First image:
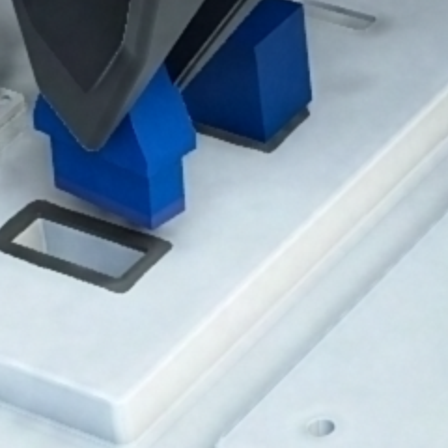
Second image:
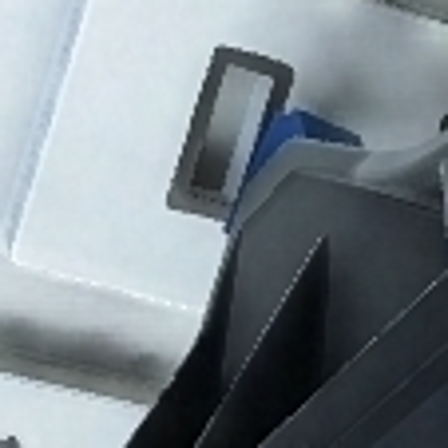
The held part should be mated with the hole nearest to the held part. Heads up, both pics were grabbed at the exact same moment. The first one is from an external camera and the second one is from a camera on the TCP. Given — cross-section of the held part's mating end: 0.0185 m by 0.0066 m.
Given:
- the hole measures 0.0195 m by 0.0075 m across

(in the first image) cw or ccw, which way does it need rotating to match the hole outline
ccw
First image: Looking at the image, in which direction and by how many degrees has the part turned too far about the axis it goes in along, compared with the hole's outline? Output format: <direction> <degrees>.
clockwise 7
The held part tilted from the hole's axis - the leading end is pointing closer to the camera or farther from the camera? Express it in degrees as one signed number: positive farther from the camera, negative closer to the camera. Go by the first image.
-3
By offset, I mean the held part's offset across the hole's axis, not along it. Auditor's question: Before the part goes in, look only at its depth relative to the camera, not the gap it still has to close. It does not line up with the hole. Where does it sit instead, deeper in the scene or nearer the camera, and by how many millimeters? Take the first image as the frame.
Deeper in the scene, 2 mm
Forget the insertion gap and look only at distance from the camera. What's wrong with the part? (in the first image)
Too far from the camera.
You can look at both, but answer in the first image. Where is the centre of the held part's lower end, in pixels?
(119, 198)
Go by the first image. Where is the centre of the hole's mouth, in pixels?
(77, 244)
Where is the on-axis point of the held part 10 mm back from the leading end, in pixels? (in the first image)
(114, 135)
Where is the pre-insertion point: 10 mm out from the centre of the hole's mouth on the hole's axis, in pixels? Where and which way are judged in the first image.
(68, 185)
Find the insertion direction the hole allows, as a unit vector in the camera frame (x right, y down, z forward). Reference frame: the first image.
[0.14, 0.77, 0.63]
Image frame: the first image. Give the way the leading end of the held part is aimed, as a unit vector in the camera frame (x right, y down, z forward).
[0.09, 0.81, 0.58]
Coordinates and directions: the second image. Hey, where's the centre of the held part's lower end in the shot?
(270, 178)
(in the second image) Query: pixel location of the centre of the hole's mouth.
(231, 136)
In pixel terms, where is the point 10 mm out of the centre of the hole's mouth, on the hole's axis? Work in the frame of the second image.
(246, 147)
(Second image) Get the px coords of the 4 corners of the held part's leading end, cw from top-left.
(277, 108), (317, 127), (263, 247), (221, 230)
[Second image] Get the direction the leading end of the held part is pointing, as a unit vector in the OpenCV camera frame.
[-0.29, -0.14, 0.95]
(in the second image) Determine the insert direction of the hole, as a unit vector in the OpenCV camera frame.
[-0.22, -0.12, 0.97]
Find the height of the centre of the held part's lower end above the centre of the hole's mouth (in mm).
5
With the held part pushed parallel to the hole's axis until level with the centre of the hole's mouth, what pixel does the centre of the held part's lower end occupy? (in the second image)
(261, 171)
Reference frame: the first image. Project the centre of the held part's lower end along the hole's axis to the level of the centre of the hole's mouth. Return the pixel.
(124, 229)
